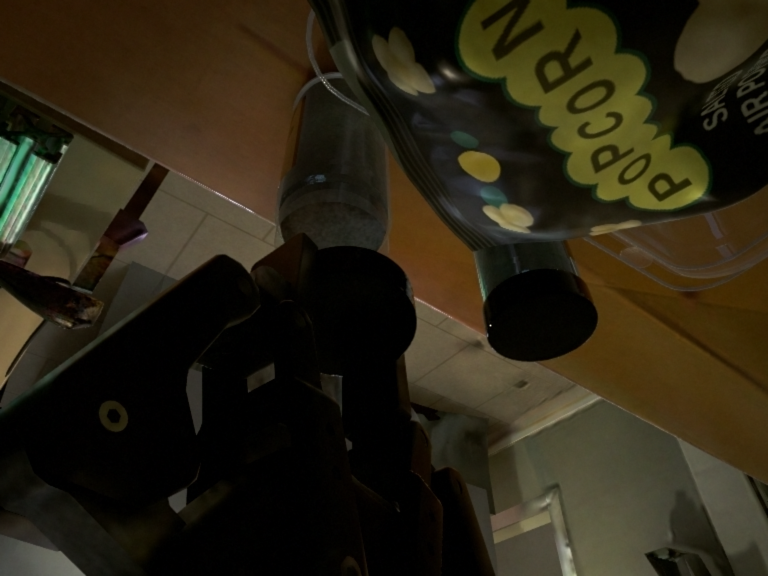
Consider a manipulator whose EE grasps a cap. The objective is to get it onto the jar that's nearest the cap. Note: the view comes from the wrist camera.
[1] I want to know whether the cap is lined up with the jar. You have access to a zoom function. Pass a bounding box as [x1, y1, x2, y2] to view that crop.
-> [220, 140, 500, 420]
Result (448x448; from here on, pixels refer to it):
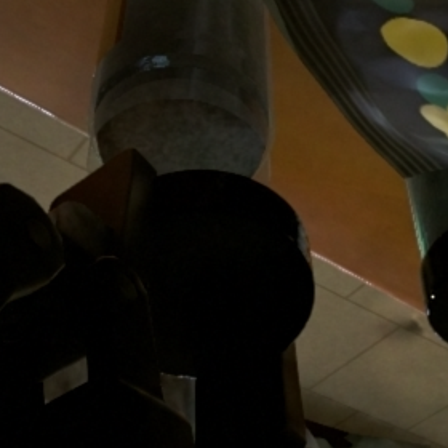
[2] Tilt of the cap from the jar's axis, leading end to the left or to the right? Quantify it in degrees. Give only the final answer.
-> Left, 1 degree
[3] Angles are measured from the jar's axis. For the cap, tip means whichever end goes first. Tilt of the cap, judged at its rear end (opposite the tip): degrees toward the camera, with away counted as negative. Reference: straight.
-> 8°
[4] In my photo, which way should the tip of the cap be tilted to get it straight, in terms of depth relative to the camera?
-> Toward the camera
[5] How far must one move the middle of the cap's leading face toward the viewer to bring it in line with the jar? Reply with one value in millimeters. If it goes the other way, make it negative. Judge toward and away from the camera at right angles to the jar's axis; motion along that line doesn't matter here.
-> 6
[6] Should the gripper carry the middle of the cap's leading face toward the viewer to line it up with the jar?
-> Yes
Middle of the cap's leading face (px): (201,258)
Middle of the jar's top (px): (181,146)
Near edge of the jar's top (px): (183,78)
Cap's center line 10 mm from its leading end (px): (201,291)
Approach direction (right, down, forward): [-0.03, -0.72, 0.69]
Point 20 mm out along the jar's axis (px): (177,210)
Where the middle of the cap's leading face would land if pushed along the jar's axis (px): (204,168)
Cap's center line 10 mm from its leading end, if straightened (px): (200,296)
